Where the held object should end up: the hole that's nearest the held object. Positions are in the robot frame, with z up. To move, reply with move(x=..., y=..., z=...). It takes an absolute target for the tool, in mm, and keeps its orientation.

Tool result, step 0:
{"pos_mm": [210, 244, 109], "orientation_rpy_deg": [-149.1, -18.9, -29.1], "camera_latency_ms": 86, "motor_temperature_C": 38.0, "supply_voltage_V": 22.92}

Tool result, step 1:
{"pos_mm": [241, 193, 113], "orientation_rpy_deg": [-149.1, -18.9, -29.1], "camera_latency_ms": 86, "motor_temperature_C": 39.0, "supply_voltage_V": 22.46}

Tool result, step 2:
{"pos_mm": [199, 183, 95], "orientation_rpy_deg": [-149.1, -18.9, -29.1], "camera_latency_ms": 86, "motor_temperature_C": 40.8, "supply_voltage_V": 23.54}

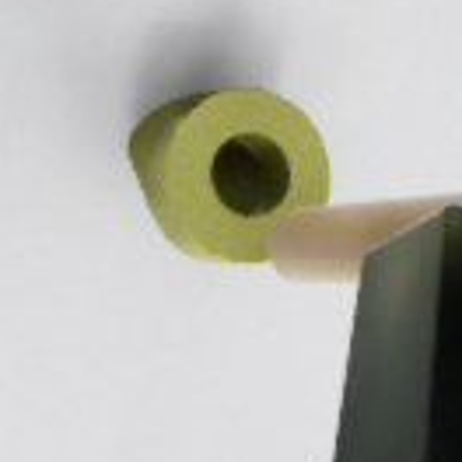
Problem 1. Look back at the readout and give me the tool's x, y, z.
[199, 183, 95]
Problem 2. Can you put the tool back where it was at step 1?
move(x=241, y=193, z=113)
